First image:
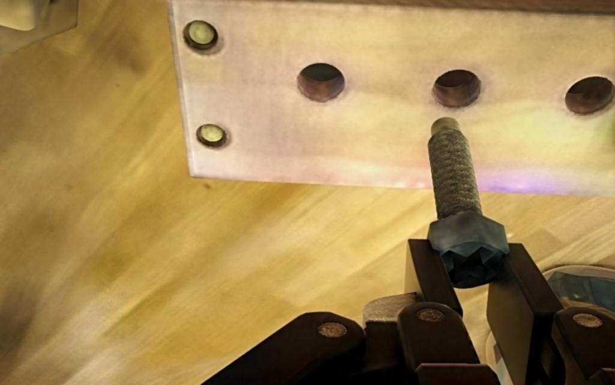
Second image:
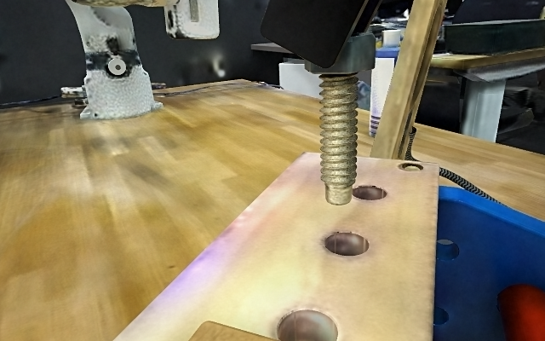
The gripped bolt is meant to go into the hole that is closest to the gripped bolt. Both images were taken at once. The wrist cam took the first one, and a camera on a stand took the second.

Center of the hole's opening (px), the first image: (456,89)
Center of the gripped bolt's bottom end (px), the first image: (444,126)
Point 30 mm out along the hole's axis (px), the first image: (468,157)
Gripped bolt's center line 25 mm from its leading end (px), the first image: (454,188)
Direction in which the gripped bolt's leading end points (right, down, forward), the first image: [0.03, -0.72, 0.69]
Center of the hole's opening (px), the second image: (346,242)
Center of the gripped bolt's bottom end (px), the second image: (338,200)
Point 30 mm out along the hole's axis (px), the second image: (348,155)
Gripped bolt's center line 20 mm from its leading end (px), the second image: (338,141)
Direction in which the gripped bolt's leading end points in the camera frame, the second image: [0.06, 0.93, 0.37]
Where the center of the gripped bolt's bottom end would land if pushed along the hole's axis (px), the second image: (337,234)
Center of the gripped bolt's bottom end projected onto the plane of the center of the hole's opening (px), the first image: (440,99)

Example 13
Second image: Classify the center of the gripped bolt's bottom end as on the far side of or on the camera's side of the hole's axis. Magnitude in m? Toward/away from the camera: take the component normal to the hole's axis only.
0.0048 m to the far side

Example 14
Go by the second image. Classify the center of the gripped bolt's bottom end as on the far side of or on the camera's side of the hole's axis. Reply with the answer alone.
Far side

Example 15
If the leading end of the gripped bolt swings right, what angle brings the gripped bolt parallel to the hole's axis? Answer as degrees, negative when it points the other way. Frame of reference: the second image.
-1

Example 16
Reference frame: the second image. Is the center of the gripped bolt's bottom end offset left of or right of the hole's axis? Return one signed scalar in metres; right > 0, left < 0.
-0.0029

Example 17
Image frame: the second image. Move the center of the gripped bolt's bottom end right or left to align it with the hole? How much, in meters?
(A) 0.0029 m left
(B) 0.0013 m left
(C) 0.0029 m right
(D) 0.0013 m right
C

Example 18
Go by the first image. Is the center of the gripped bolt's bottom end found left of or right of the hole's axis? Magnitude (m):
0.0050 m left

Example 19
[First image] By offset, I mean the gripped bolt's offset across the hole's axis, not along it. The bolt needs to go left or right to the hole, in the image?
Right
